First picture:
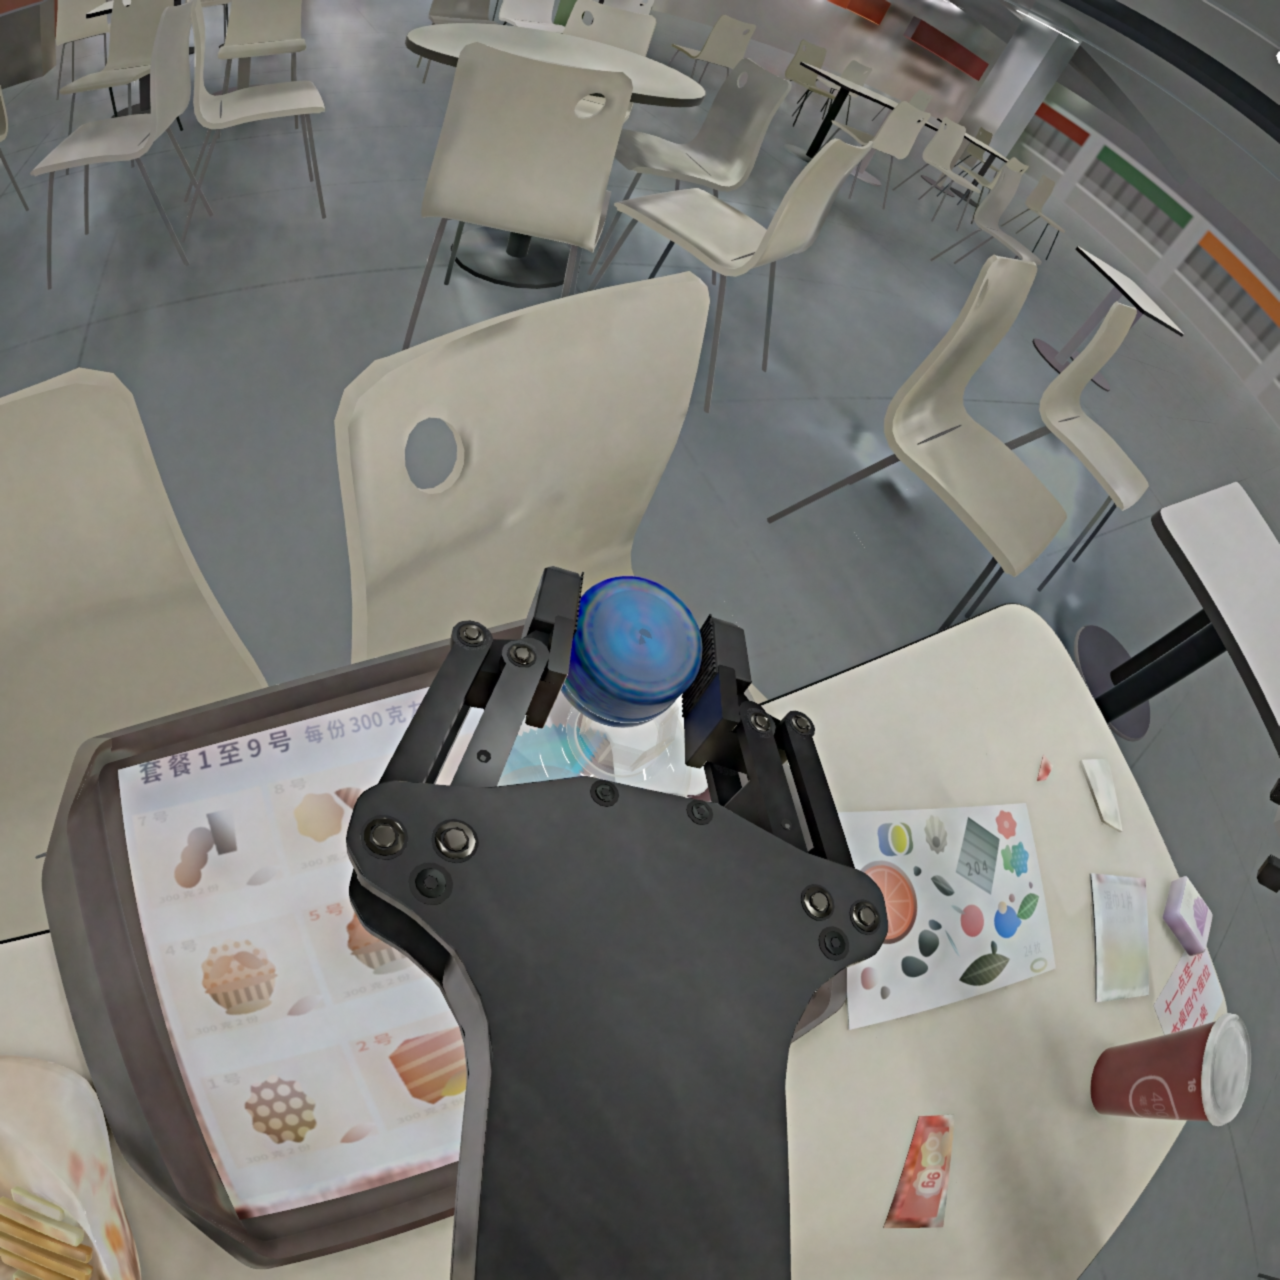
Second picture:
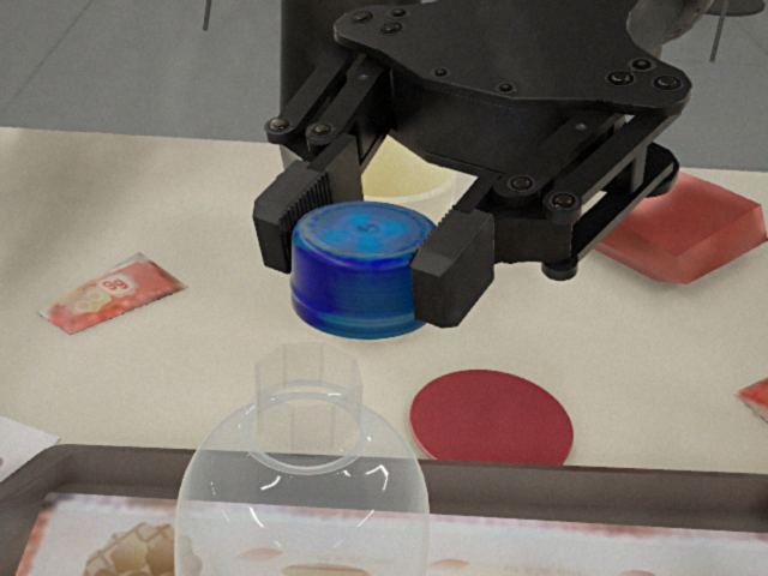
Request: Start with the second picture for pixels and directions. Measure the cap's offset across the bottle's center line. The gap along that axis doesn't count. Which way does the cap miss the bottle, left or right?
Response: right
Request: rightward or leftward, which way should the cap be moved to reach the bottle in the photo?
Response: leftward
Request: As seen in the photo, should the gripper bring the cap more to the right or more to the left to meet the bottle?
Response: It should bring it more to the left.
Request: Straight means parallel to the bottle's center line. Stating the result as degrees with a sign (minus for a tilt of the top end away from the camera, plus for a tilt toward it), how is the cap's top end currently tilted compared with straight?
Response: -5°
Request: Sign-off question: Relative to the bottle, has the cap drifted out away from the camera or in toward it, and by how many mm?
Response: In toward the camera, 5.3 mm
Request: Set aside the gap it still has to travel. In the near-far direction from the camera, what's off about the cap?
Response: It's too near the camera.
